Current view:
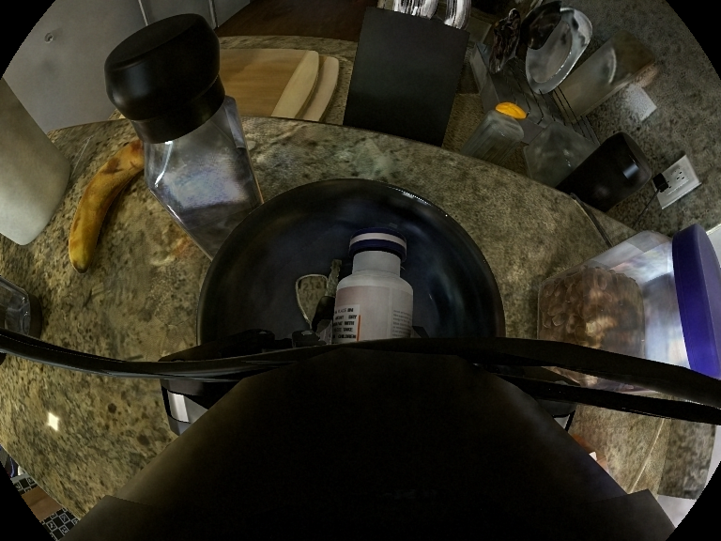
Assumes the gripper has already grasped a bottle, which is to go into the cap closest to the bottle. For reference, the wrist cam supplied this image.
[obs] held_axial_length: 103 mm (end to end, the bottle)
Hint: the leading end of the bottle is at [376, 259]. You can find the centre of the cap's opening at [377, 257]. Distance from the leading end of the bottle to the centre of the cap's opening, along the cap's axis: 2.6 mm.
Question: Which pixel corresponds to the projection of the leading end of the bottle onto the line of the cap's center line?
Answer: [377, 260]
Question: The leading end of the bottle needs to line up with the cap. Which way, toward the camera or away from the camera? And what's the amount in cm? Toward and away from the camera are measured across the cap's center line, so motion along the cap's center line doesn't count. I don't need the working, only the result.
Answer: away, 0.2 cm
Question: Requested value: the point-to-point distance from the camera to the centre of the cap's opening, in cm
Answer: 19.2 cm
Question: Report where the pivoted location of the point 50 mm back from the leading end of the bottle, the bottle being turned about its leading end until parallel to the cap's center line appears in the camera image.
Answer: [372, 334]
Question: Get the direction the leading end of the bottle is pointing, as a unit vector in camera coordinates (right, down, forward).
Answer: [0.08, -0.94, 0.32]
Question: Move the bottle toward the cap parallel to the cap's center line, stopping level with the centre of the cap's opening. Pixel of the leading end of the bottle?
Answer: [377, 256]
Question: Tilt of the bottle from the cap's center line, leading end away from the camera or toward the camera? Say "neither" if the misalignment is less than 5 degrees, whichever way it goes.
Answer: neither
